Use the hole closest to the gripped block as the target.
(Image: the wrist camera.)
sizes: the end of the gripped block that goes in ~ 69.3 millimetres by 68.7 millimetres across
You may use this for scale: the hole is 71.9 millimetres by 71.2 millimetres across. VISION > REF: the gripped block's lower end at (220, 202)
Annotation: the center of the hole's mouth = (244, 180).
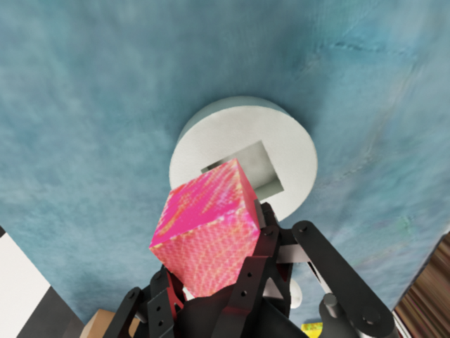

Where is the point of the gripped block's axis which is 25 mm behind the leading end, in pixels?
(220, 219)

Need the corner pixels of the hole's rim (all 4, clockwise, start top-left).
(199, 169), (261, 139), (285, 190), (230, 214)

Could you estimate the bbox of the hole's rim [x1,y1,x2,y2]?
[199, 139, 285, 214]

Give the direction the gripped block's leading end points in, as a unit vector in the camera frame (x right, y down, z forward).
[-0.03, -0.43, 0.90]

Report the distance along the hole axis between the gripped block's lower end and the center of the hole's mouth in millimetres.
34.2 mm

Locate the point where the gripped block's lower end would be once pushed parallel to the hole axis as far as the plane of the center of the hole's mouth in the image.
(218, 182)

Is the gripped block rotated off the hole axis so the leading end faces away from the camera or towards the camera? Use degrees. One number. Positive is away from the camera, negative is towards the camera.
5

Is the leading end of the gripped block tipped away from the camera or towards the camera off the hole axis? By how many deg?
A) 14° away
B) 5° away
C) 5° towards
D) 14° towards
B
